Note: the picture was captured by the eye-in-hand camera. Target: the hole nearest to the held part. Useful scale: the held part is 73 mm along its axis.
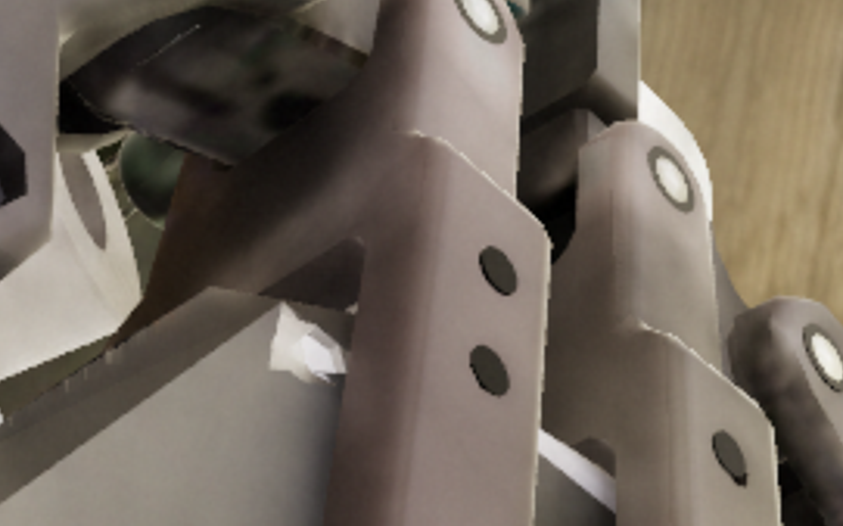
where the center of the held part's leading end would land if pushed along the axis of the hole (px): (90, 218)
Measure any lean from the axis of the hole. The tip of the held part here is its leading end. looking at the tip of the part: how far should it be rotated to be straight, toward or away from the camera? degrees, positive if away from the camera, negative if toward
-12°
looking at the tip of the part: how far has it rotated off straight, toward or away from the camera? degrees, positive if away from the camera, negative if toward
+12°
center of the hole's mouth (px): (82, 188)
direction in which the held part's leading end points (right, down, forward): [-0.67, 0.69, 0.27]
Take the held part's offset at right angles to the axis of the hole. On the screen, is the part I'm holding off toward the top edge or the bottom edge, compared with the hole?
bottom
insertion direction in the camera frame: [-0.91, 0.40, 0.11]
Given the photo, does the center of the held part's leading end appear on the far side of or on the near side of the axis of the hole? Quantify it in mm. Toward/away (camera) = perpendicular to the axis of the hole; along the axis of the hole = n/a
near side, 1.9 mm
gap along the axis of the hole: 6.0 mm
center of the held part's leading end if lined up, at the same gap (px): (137, 165)
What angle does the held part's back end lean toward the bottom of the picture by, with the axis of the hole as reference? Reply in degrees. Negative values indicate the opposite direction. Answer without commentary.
-20
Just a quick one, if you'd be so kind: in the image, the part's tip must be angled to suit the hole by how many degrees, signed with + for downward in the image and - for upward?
-20°
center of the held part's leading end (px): (146, 194)
